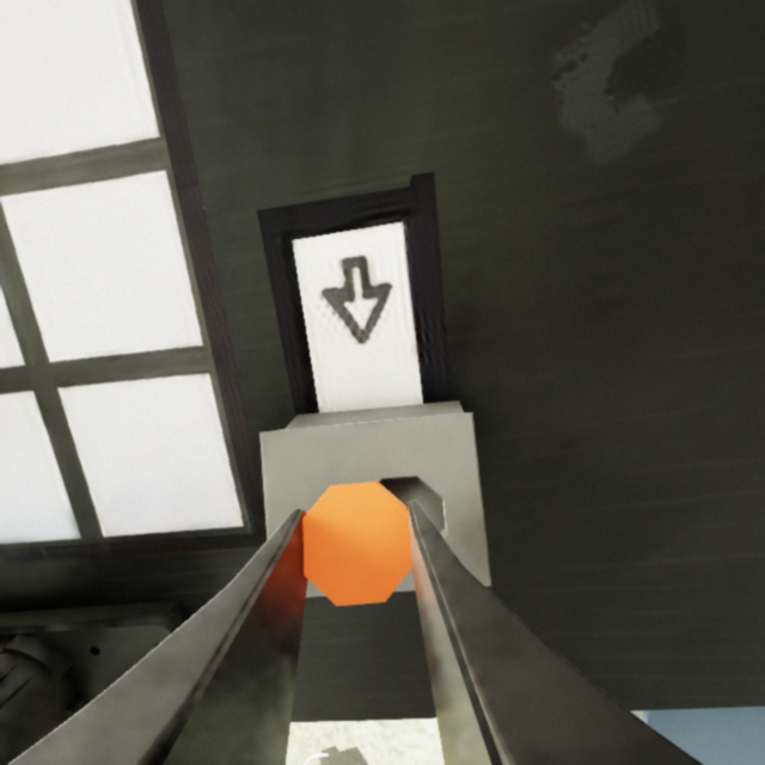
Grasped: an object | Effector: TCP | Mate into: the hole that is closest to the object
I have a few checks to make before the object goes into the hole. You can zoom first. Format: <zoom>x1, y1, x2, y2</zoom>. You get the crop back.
<zoom>290, 360, 520, 590</zoom>
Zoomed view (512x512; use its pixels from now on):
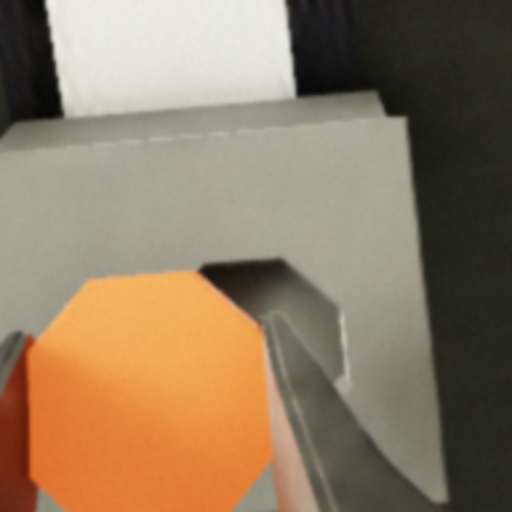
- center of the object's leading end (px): [159, 383]
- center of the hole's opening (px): [251, 355]
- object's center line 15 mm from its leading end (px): [151, 399]
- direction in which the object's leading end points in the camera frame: [0.02, 0.23, 0.97]
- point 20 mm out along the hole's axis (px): [246, 389]
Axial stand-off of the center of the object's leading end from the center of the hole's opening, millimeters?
Can't tell exactly when looking along the axis: probably 31 to 48 mm. A look from the side would settle it.
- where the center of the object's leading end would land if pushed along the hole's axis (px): [185, 327]
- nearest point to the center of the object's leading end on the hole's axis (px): [243, 419]
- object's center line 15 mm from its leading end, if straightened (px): [143, 419]
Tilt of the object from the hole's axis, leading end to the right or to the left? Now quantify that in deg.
left, 4°
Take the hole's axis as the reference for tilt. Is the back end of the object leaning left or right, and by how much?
Right, 4°
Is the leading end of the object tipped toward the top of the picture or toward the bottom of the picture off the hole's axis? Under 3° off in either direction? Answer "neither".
down
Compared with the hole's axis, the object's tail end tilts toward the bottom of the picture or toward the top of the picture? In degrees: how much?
up, 9°
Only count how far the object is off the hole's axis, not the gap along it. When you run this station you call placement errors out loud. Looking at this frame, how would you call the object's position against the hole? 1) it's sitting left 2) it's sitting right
1
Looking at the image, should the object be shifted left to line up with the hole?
No
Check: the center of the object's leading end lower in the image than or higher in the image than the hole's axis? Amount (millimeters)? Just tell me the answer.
higher, 4 mm
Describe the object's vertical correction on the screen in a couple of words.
Move it down
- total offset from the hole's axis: 12 mm
